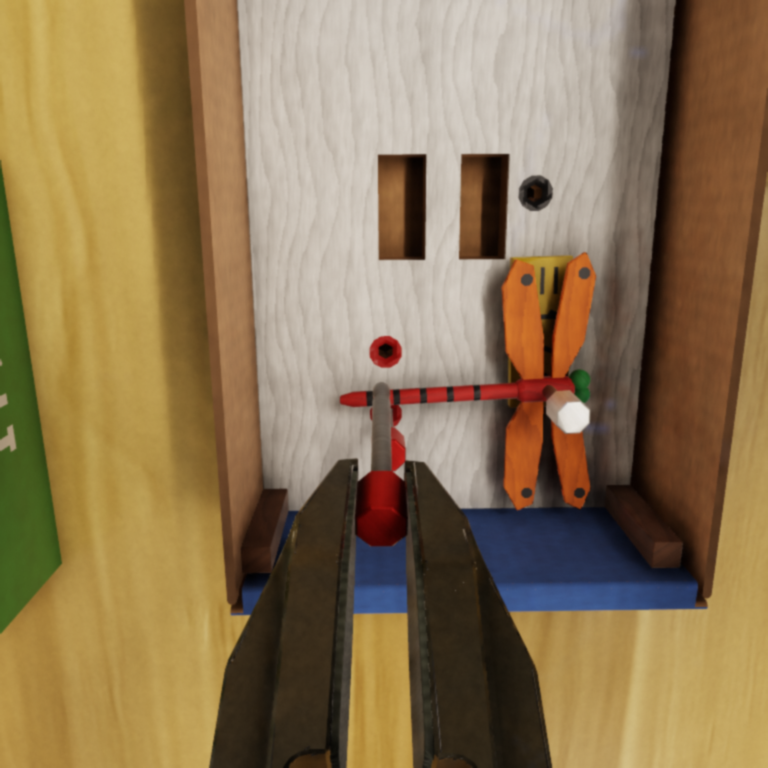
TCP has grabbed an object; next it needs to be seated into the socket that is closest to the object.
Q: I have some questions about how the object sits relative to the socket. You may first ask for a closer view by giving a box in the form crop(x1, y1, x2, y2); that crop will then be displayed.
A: crop(260, 280, 460, 480)
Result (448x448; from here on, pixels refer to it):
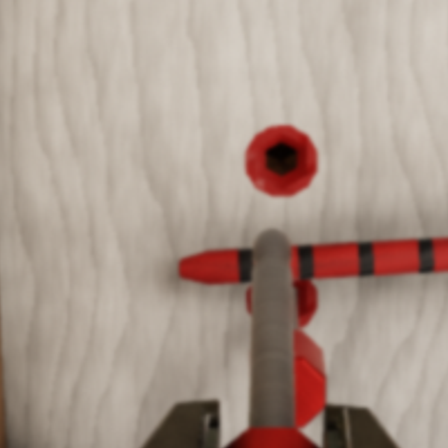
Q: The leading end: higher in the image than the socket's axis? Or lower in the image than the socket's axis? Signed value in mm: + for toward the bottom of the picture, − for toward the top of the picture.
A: -3.0
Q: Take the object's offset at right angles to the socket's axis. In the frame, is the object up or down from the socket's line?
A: It's up from the line in the frame.
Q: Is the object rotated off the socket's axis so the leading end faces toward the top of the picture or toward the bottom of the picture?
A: Up
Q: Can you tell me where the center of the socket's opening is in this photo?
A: (281, 161)
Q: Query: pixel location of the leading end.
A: (272, 234)
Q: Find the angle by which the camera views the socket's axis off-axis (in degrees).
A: 12 degrees
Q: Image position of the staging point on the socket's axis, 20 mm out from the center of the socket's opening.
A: (284, 194)
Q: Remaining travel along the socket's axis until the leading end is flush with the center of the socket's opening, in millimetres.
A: Hard to tell when looking along the axis: roughly 34 to 56 mm. A side view would help.
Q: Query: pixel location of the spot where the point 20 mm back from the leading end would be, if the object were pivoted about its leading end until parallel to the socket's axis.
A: (274, 289)
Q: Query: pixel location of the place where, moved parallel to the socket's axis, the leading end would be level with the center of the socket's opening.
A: (267, 140)
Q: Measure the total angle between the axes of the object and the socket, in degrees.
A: 14 degrees
